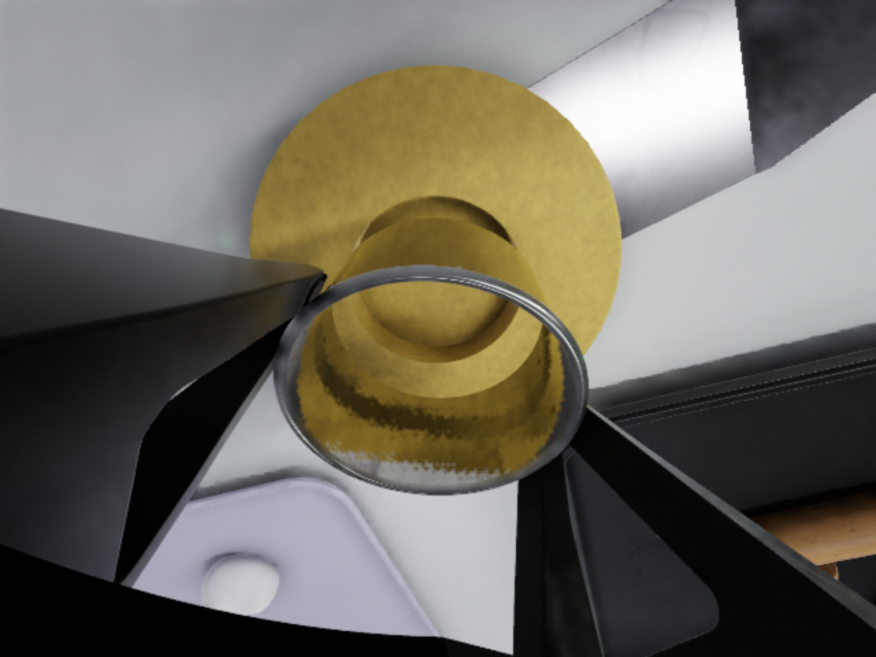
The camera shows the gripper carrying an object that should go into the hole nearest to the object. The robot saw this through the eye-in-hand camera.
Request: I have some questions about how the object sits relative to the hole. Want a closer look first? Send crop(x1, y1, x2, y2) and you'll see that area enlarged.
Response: crop(290, 160, 630, 500)
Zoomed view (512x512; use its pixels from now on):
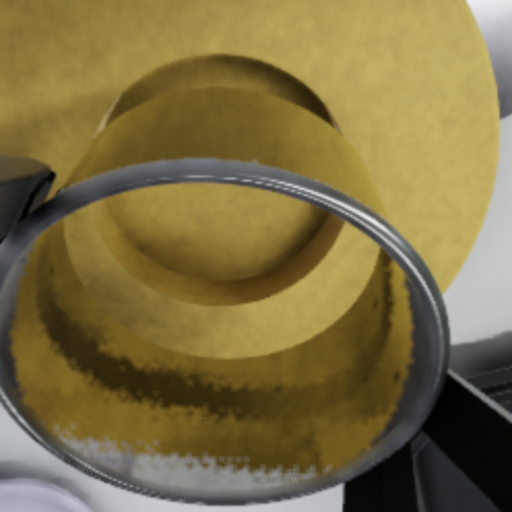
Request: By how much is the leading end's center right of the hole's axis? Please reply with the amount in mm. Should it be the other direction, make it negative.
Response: +0.6
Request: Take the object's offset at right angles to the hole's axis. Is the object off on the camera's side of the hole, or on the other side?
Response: the other side
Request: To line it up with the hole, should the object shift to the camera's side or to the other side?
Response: the camera's side
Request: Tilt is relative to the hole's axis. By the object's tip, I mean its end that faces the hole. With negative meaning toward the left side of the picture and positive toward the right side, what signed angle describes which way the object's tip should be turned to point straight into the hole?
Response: -2.4°
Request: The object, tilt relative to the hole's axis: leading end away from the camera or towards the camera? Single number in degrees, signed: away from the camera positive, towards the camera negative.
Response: -7.4
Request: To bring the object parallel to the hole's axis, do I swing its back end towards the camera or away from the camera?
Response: towards
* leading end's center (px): [220, 246]
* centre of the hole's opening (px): [219, 194]
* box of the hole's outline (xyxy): [86, 54, 352, 305]
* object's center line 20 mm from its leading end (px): [215, 310]
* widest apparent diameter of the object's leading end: 322 px
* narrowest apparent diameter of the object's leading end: 271 px
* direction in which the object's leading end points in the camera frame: [0.05, -0.57, 0.82]
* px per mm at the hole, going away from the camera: 3.7
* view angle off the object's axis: 33.8°
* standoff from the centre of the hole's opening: 27.6 mm
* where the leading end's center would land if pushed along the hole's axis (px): [221, 198]
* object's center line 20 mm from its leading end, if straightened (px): [220, 298]
